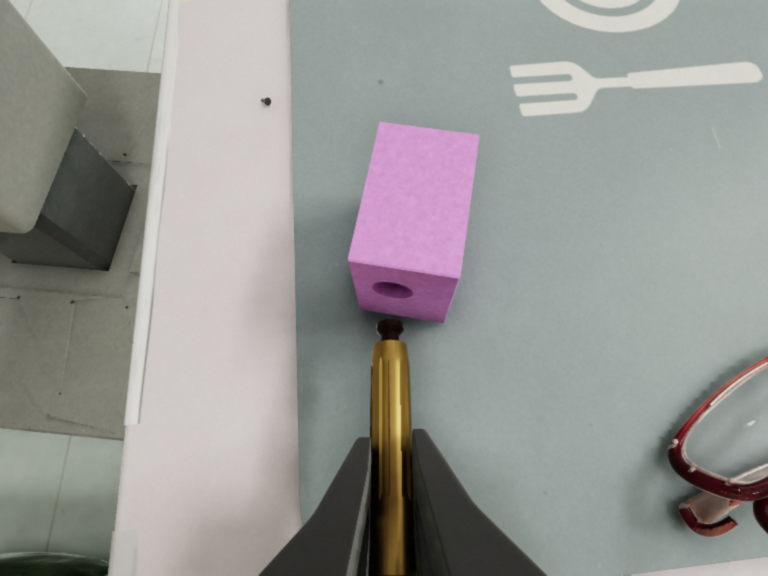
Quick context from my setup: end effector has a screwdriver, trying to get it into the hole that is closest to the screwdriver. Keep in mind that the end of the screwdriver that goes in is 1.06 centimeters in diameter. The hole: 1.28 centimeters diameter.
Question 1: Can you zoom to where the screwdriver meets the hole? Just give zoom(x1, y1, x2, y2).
zoom(250, 240, 520, 510)
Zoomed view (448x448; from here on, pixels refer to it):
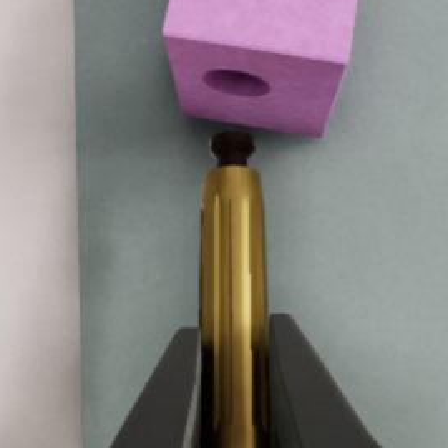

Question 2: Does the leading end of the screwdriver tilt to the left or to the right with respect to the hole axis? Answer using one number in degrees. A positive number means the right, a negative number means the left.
-9.9

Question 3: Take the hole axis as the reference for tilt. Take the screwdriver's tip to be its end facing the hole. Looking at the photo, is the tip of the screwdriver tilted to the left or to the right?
To the left.

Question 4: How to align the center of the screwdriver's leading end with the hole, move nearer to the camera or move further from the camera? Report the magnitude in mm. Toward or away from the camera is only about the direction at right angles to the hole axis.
further, 4.8 mm

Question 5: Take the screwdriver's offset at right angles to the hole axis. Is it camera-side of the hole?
Yes.

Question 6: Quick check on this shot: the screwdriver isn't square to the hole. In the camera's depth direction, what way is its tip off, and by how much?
Away from the camera, 11.7°
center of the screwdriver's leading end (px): (232, 140)
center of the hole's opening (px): (236, 83)
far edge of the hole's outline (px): (234, 95)
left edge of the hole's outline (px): (202, 77)
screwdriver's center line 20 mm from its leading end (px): (233, 253)
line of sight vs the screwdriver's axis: 63.0°
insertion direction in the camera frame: [0.18, -0.92, 0.35]
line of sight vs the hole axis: 69.9°

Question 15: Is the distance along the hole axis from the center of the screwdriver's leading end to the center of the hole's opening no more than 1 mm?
no
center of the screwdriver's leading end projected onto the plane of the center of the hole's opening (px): (244, 75)
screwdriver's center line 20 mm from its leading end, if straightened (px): (210, 256)
